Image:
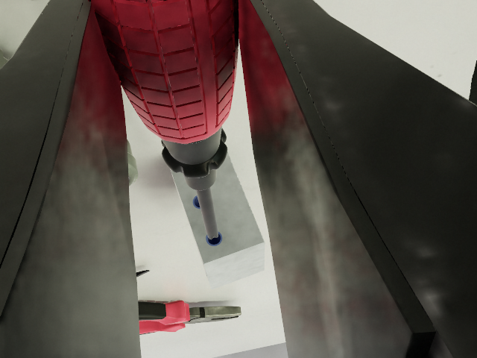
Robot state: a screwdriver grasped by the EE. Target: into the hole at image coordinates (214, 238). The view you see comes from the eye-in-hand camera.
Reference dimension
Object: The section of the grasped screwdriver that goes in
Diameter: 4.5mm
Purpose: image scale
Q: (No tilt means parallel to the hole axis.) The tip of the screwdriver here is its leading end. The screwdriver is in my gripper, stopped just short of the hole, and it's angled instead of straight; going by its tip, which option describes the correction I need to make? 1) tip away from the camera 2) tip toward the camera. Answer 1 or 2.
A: 2

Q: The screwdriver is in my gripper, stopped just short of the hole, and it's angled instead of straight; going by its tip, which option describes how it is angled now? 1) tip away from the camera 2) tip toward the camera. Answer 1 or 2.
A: 1

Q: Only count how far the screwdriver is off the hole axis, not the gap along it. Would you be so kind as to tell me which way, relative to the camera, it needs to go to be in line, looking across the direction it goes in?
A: Away from the camera

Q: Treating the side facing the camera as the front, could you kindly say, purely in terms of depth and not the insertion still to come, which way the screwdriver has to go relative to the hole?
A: Toward the back

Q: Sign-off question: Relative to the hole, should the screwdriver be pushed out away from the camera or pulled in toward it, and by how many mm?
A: Out away from the camera, 9.6 mm
